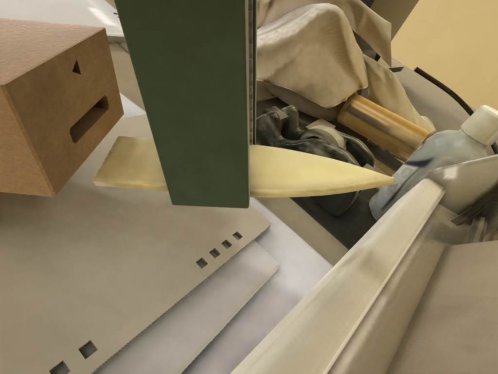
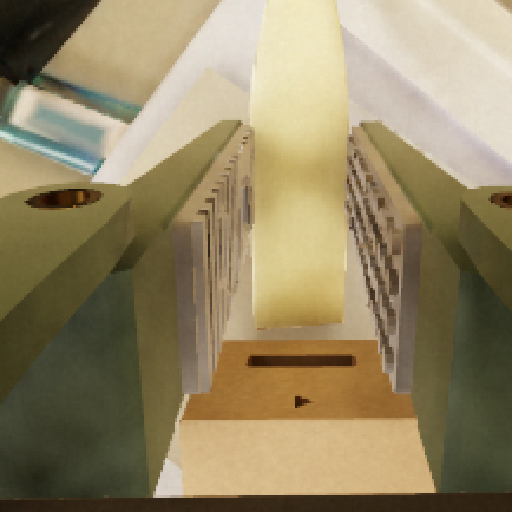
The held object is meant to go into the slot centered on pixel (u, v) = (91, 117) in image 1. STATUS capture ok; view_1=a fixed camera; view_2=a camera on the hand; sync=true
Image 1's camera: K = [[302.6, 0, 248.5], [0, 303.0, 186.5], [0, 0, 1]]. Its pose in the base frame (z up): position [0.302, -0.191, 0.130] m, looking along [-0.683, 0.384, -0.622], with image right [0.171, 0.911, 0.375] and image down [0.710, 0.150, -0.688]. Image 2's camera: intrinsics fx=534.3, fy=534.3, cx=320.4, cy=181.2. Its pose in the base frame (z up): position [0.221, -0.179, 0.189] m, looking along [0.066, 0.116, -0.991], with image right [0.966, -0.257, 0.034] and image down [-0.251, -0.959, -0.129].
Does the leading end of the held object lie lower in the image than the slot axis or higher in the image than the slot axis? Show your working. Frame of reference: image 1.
Leading end at [106, 159], slot at [91, 117]
Gap along the axis ≈ 0.5 mm
Pushed straight in, it lands at [105, 159]
Its miss has a component of 40.1 px down in the image
Scale that way ≈ 3.06 px/mm
Offset = 40.1 / 3.06 = 13.1 mm
=> Lower
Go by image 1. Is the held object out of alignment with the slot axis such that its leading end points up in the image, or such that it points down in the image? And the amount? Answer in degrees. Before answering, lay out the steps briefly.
Leading end at [106, 159]
50 mm back along its center line: [249, 169]
If it were straight, that would be at [249, 172]
The difference has a component of 3.4 px up in the image
At about 2.9 px/mm, that's 3.4 / 2.9 = 1.2 mm
Its rear end leans asin(1.2 / 50) = 1° that way, so its leading end points down in the image
=> Down, 1 deg
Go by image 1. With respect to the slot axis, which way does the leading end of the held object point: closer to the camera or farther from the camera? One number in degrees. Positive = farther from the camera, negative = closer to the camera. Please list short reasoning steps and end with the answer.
If it were straight, the held object would be seen about 64° from end-on
It's seen about 63° from end-on
Its rear end leans 64 - 63 = 1° closer to the camera, so its leading end points farther from the camera
=> 1
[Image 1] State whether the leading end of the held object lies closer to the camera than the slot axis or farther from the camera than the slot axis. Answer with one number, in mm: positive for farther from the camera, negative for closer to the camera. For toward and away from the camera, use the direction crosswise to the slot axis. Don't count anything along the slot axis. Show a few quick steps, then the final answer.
Image 1: leading end at [106, 159], slot at [91, 117]
Image 2: leading end at [299, 325], slot at [301, 360]
Let g be the gap along the axis, d the offset away from image 1's camera, and s the offset downward in image 1
s ≈ 13.1 mm
In image 1 it looks 4.7 mm out along the axis: 0.88 g + 0.48 d - 0.03 s = 4.7
In image 2 it looks -0.7 mm across the axis (right is positive): -0.83 d + 0.56 s = -0.7
Solving: g = 0.5 mm, d = 9.7 mm
=> 9.7
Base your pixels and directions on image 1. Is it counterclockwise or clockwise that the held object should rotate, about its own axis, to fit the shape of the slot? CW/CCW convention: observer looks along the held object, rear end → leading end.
Clockwise
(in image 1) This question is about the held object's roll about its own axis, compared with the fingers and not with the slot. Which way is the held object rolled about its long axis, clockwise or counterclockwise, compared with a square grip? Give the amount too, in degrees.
Counterclockwise, 9 deg
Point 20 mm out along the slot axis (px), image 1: [155, 123]
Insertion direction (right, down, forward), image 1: [-1.00, -0.09, 0.01]
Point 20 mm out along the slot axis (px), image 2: [302, 274]
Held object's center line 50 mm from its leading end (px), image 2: [300, 125]
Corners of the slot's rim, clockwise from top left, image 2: [248, 355], [355, 354], [357, 366], [245, 367]
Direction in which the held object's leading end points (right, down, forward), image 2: [-0.01, 0.98, 0.22]
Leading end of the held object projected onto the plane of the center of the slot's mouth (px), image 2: [299, 326]
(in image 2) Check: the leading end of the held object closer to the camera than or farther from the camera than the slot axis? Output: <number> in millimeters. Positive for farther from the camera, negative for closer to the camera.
16.4
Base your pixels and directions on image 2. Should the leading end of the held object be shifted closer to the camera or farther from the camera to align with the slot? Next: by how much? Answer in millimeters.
Closer, 16.4 mm
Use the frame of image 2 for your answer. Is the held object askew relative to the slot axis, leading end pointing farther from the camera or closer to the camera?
Farther
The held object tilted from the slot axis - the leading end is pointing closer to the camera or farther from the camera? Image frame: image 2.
Farther
